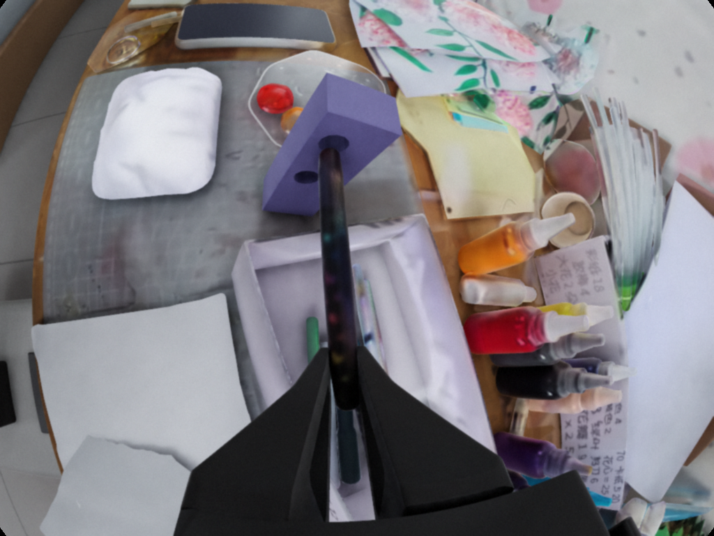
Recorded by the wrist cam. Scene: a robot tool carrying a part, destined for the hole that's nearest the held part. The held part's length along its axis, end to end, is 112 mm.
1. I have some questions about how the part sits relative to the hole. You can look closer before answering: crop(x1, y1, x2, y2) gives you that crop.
crop(260, 110, 400, 250)
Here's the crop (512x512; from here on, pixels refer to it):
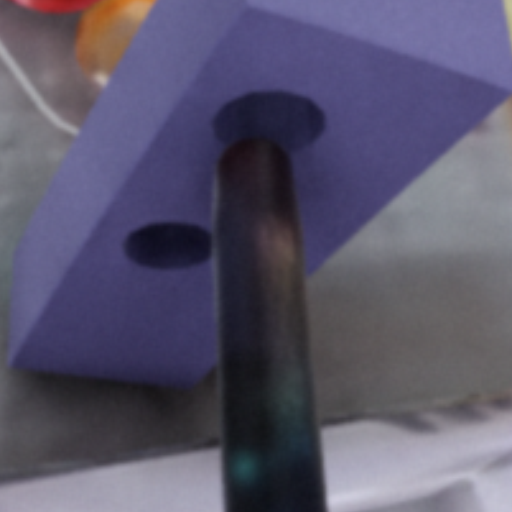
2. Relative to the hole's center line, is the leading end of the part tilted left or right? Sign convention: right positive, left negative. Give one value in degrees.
-1
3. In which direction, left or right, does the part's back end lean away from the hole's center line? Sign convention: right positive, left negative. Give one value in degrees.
1
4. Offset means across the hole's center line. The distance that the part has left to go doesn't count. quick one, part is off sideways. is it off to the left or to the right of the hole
to the left
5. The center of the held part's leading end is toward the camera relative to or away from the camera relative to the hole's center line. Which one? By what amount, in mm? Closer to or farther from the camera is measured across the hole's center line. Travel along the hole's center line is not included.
away, 4.4 mm
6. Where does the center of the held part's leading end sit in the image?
(252, 148)
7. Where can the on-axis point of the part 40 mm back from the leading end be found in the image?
(270, 444)
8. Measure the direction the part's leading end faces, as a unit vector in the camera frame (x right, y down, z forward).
[-0.09, -0.97, 0.22]
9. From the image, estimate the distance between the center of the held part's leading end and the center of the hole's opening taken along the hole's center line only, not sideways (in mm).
0.5 mm
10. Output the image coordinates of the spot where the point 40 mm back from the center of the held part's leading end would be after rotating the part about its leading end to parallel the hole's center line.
(264, 444)
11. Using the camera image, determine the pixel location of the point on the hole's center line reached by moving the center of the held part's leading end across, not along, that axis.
(269, 127)
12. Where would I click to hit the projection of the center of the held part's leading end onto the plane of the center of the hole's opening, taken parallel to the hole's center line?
(252, 145)
